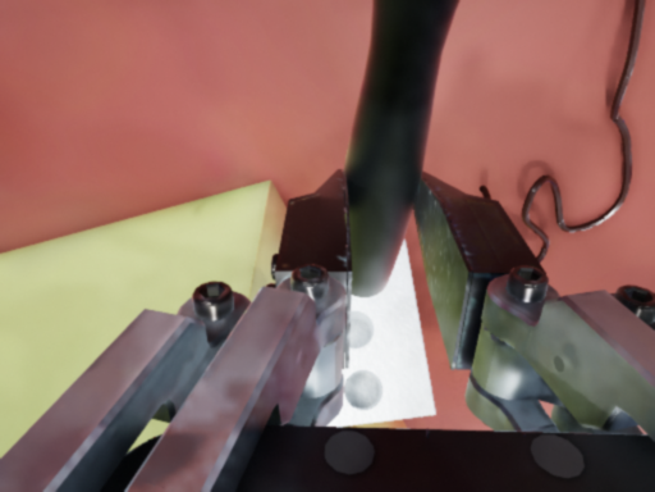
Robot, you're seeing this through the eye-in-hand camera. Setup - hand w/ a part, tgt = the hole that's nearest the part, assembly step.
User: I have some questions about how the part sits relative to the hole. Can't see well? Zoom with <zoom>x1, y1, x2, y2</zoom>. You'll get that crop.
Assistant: <zoom>220, 160, 460, 400</zoom>
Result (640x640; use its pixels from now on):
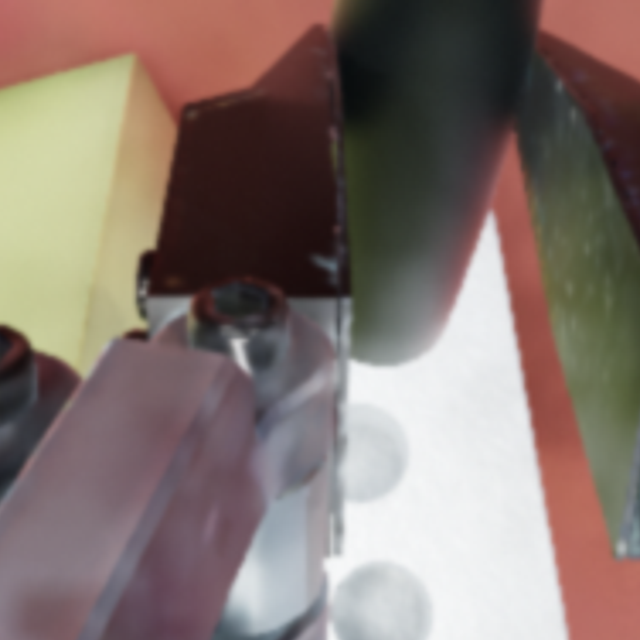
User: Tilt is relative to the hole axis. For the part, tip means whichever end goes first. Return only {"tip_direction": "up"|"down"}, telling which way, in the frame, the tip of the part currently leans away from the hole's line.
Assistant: {"tip_direction": "down"}
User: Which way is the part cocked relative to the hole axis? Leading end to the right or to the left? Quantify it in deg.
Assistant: 2° left
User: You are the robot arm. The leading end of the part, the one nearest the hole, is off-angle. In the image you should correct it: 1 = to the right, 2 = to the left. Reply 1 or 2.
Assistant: 1
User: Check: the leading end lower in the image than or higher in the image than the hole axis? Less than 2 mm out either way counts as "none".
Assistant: higher
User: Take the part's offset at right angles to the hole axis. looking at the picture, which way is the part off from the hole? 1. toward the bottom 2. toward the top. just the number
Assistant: 2
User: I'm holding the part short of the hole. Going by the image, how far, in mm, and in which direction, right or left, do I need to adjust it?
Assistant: 2.0 mm, left
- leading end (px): [381, 302]
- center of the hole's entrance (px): [359, 452]
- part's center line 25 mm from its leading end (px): [394, 228]
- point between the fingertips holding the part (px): [419, 49]
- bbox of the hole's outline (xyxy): [309, 402, 409, 503]
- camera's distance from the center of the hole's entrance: 28.8 cm
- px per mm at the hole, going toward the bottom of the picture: 4.7
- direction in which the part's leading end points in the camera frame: [0.00, 0.41, 0.91]
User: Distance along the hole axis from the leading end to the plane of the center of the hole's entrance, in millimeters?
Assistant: Hard to tell from nearly end-on: roughly 92 to 122 mm. A look from the side would settle it.
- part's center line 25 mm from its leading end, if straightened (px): [386, 255]
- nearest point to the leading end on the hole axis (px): [368, 358]
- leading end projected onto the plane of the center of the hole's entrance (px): [368, 415]
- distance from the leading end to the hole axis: 8.2 mm
